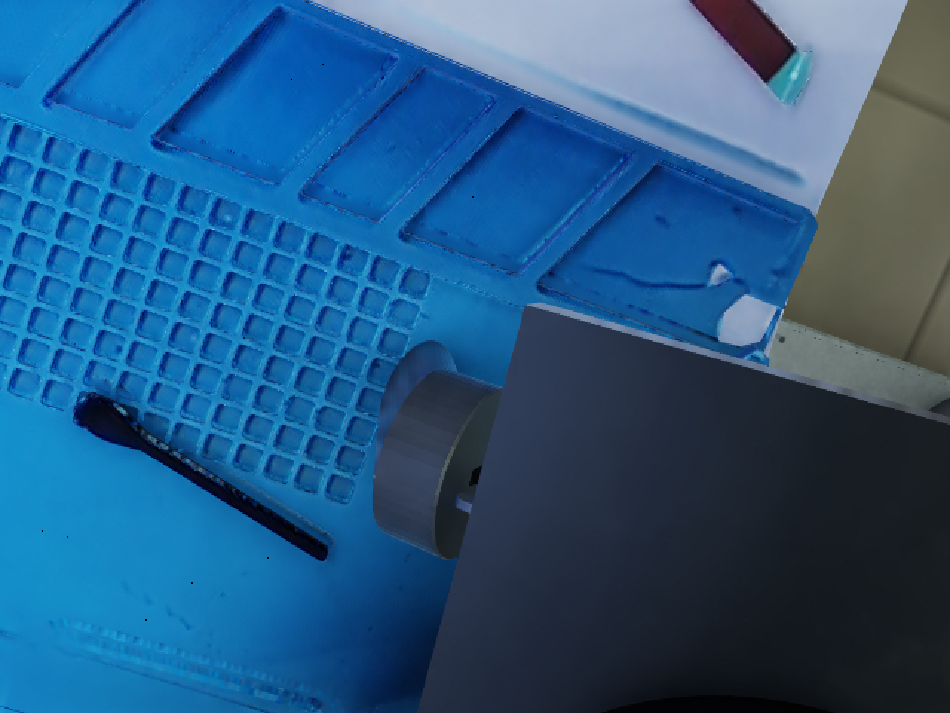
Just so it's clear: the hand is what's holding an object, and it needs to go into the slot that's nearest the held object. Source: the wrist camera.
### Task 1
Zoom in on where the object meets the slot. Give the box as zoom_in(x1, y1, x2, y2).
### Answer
zoom_in(360, 430, 510, 580)
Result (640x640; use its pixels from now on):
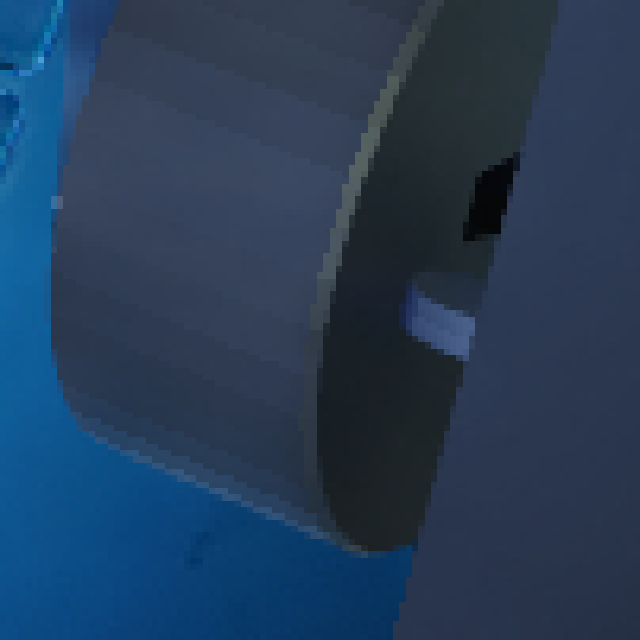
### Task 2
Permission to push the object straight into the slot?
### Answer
Not yet. Move the object 6.0 mm up in the image and 8.0 mm away from the camera. Then push it straight in.
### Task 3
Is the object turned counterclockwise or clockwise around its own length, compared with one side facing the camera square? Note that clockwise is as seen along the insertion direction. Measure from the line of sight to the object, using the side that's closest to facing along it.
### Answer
counterclockwise
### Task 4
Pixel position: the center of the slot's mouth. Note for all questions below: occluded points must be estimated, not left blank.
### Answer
(508, 193)
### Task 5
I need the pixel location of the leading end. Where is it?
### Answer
(416, 294)
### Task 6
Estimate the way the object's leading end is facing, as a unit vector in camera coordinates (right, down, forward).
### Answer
[-0.89, -0.28, 0.37]
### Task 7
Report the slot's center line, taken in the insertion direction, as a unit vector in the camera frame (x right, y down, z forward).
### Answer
[-0.88, -0.29, 0.39]
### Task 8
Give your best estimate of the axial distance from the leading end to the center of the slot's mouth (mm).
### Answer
0.4 mm
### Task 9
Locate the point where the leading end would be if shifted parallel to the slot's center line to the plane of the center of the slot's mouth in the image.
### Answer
(408, 291)
